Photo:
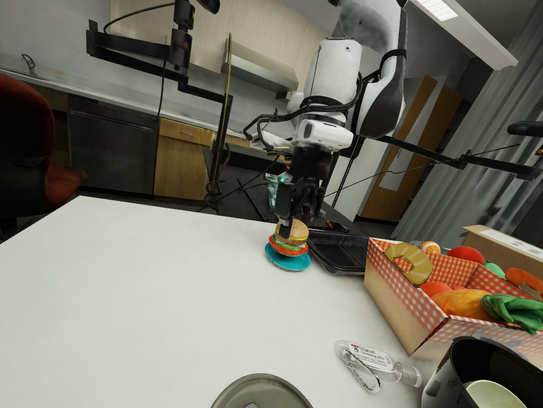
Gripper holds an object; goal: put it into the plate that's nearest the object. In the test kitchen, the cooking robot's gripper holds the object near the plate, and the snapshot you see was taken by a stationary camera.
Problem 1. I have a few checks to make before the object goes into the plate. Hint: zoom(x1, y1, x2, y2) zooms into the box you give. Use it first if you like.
zoom(230, 210, 330, 310)
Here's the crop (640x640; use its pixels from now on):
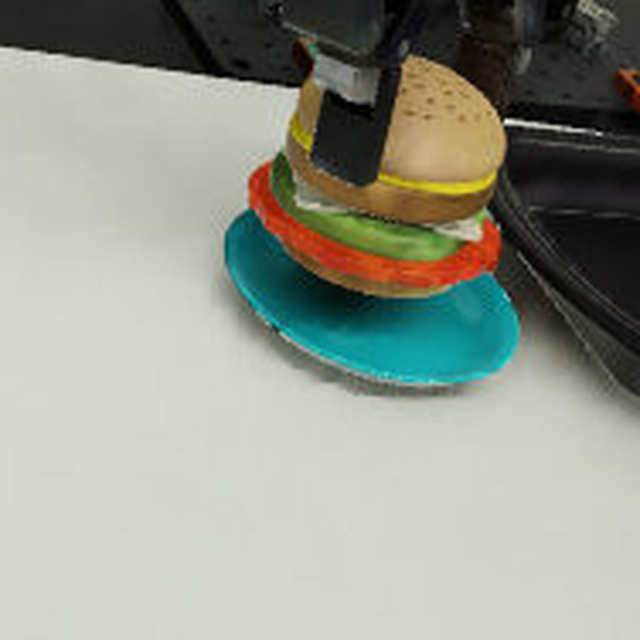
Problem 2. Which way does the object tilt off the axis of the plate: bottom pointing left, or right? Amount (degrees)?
right, 4°
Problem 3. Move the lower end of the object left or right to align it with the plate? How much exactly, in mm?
right, 5.3 mm
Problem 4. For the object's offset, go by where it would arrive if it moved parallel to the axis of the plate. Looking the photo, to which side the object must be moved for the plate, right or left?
Right
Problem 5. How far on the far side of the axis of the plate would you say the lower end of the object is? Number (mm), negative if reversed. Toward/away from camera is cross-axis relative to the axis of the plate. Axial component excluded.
3.5
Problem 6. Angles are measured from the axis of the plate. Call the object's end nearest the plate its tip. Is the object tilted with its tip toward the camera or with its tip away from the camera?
It's tilted 3° with its tip toward the camera.
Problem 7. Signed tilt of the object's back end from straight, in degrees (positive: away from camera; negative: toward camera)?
+3°
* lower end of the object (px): (366, 249)
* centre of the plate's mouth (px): (372, 280)
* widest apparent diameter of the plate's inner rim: 296 px
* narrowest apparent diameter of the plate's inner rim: 150 px
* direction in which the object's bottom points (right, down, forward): [-0.22, 0.94, 0.27]
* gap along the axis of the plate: 8.1 mm
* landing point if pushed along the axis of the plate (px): (358, 269)
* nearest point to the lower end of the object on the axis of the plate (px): (379, 260)
